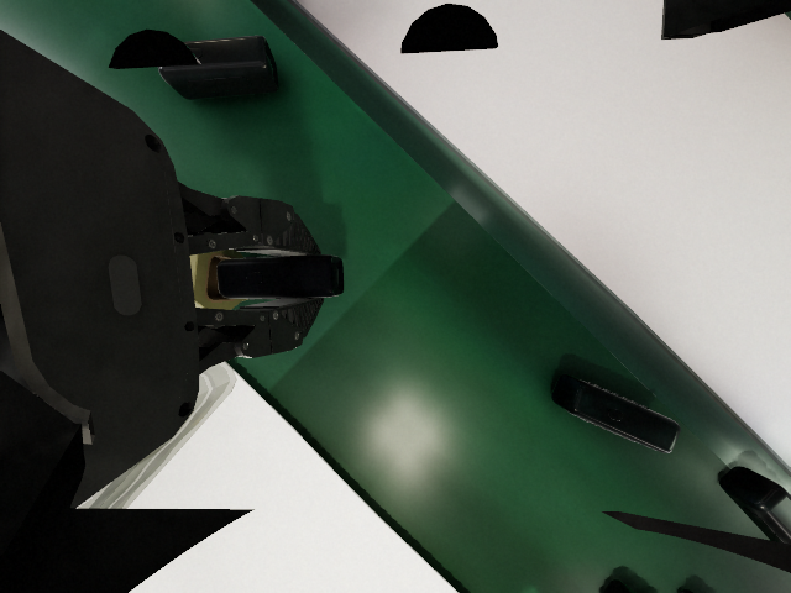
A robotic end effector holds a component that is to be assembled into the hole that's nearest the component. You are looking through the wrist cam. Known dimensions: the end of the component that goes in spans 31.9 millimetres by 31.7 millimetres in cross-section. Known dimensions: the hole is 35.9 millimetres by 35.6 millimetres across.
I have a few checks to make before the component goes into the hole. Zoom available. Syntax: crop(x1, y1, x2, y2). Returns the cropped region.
crop(180, 200, 390, 410)
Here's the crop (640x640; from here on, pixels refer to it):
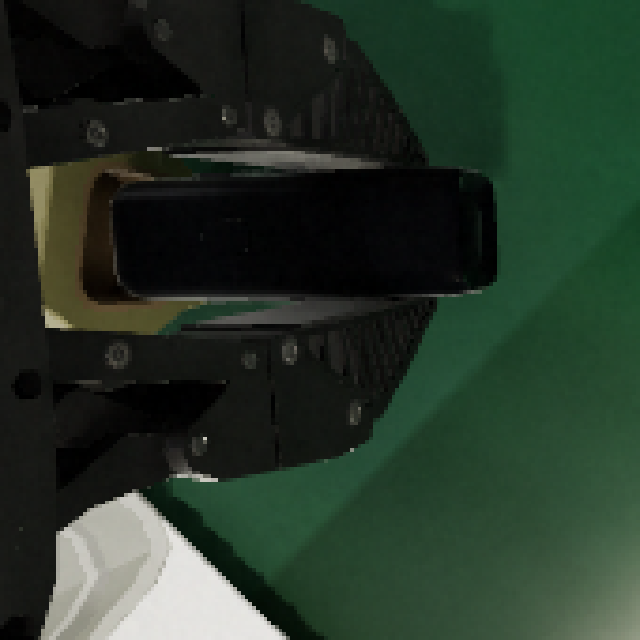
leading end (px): (153, 240)
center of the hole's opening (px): (135, 239)
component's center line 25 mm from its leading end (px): (234, 238)
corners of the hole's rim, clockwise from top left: (93, 163), (184, 184), (171, 302), (76, 304)
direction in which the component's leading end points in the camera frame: [-0.98, 0.01, 0.18]
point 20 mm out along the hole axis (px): (207, 247)
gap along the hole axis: 5.0 mm
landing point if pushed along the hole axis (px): (135, 238)
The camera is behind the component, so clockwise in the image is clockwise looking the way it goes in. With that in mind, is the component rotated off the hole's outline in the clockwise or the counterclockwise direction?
It's rotated off in the counterclockwise direction.
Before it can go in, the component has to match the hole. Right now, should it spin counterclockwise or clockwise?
clockwise
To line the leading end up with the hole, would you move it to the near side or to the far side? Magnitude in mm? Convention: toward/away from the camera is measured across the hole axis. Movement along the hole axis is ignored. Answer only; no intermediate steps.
near side, 0.1 mm
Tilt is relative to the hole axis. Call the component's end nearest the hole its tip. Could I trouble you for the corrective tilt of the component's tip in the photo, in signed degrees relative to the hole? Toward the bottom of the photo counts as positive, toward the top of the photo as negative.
-7.0°
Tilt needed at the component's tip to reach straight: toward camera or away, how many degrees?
Toward, 10.3°
